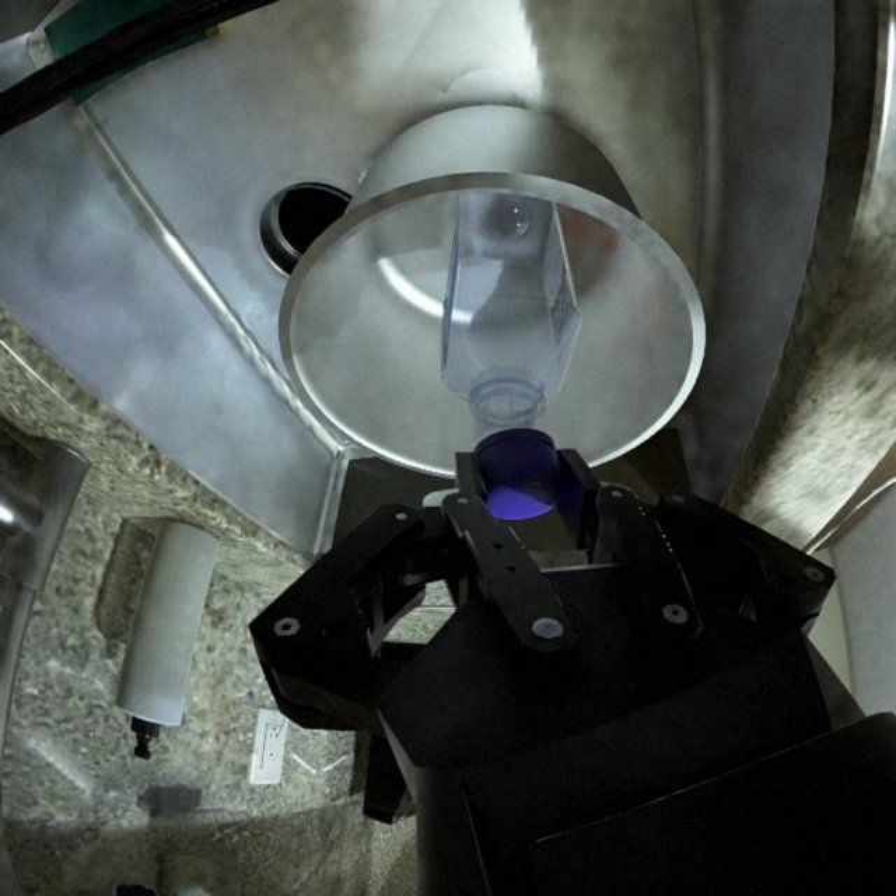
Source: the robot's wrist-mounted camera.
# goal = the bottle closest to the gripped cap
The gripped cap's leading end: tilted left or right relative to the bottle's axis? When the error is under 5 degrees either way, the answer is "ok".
Left

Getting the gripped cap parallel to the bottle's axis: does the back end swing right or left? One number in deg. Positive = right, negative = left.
-7

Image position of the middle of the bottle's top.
[507, 446]

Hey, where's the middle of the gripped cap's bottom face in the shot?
[514, 452]

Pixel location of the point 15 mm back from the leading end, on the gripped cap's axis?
[519, 487]

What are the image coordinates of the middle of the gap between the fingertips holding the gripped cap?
[514, 471]

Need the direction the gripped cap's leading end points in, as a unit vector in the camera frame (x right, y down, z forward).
[-0.05, -0.83, 0.55]

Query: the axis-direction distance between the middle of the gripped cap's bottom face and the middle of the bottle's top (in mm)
2.7

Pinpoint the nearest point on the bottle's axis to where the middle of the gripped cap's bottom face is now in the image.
[507, 452]

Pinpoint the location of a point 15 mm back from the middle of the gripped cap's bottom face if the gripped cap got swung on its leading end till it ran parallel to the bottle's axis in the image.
[513, 487]

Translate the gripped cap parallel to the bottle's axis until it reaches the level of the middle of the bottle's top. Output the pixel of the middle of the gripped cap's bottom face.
[513, 446]
